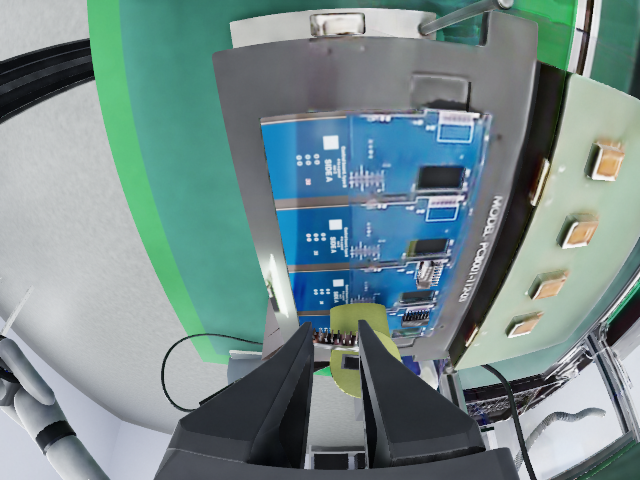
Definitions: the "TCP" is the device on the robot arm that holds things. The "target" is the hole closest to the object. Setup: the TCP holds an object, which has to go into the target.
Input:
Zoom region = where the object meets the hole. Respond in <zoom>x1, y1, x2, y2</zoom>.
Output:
<zoom>300, 270, 470, 440</zoom>
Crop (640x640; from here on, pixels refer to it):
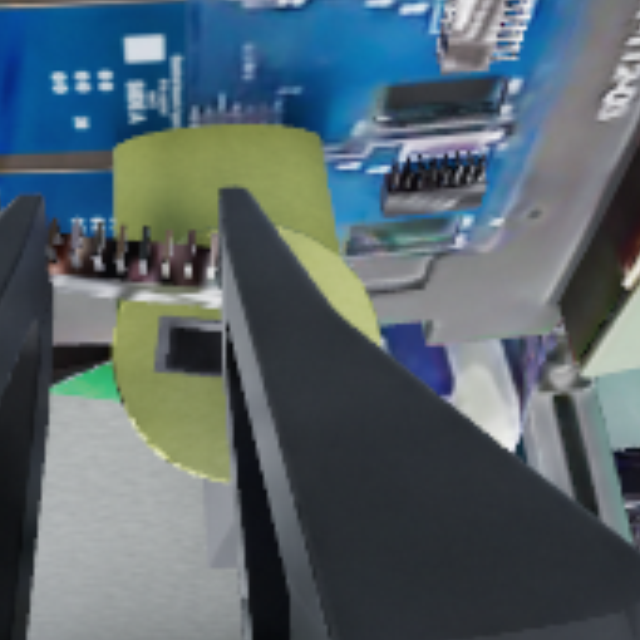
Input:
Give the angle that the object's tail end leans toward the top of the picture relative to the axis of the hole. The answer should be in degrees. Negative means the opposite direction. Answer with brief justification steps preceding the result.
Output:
Leading end at [136, 280]
10 mm back along its center line: [133, 257]
If it were straight, that would be at [135, 266]
The difference has a component of 9.5 px toward the top of the picture
At about 8.63 px/mm, that's 9.5 / 8.63 = 1.1 mm
Its tail end leans asin(1.1 / 10) = 6° that way, so its leading end points toward the bottom of the picture
Answer: 6
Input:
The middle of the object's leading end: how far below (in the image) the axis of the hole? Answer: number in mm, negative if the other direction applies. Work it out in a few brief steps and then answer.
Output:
Leading end at [136, 280], hole at [248, 350]
Gap along the axis ≈ 27.8 mm
Pushed straight in, it lands at [139, 311]
Its miss has a component of 42.8 px toward the top of the picture
Scale that way ≈ 6.73 px/mm
Offset = 42.8 / 6.73 = 6.4 mm
Answer: -6.4
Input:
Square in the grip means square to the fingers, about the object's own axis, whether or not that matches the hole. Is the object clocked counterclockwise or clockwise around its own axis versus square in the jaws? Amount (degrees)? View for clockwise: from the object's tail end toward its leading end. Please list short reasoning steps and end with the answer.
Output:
Across its leading end, its midline runs from [52, 272] to [222, 288]
Square in the fingers, that would run from [51, 282] to [222, 277]
So it's rolled about 7° clockwise
Answer: 7 degrees clockwise
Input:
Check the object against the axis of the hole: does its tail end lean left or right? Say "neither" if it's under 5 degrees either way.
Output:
neither
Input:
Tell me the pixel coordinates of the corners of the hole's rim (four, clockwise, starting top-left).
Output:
[171, 319], [329, 330], [325, 380], [165, 369]
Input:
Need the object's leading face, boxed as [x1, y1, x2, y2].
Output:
[49, 253, 224, 308]
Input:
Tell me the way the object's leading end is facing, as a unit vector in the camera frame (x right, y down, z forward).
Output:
[0.09, 0.59, 0.80]
